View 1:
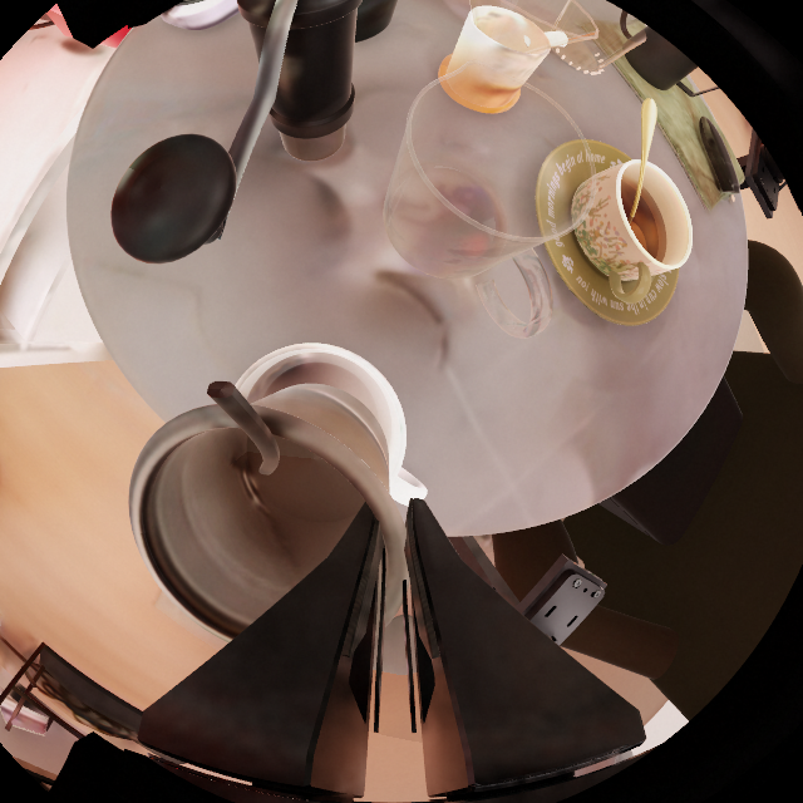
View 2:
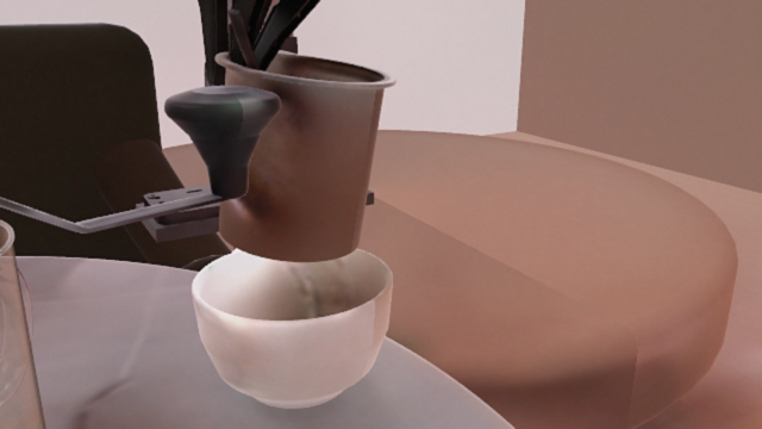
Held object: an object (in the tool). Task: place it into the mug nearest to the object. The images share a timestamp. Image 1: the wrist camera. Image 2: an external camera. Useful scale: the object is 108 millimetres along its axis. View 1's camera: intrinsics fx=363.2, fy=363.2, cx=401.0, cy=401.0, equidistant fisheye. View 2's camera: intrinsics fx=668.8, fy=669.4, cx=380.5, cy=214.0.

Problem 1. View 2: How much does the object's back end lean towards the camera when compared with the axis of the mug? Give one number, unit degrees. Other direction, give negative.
2
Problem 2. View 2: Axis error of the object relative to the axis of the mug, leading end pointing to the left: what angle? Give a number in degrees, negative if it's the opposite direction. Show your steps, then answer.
Leading end at [290, 233]
50 mm back along its center line: [300, 138]
If it were straight, that would be at [286, 136]
The difference has a component of 14.0 px to the right
At about 2.08 px/mm, that's 14.0 / 2.08 = 6.7 mm
Its back end leans asin(6.7 / 50) = 8° that way, so its leading end points to the left
Final answer: 8
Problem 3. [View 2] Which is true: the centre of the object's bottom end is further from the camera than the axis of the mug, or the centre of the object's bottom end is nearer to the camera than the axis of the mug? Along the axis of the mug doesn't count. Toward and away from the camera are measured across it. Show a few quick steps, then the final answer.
View 2: leading end at [290, 233], mug at [293, 276]
View 1: leading end at [314, 457], mug at [312, 439]
Let g be the gap along the axis, d the offset away from view 2's camera, and s the offset to the right in view 2
s ≈ -0.8 mm
In view 2 it looks 21.7 mm out along the axis: 0.92 g + 0.4 d = 21.7
In view 1 it looks 3.8 mm across the axis (right is positive): 0.79 d - 0.62 s = 3.8
Solving: g = 21.8 mm, d = 4.2 mm
Final answer: further
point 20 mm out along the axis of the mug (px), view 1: [308, 450]
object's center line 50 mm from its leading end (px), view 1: [285, 503]
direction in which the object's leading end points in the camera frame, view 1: [-0.02, -0.18, 0.98]
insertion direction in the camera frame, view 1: [-0.15, -0.14, 0.98]
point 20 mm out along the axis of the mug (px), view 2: [292, 239]
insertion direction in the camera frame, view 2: [0.00, 0.95, 0.32]
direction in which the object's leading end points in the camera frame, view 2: [-0.14, 0.93, 0.33]
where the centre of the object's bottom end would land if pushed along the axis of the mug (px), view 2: [292, 273]
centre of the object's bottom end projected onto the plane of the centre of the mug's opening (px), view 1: [317, 445]
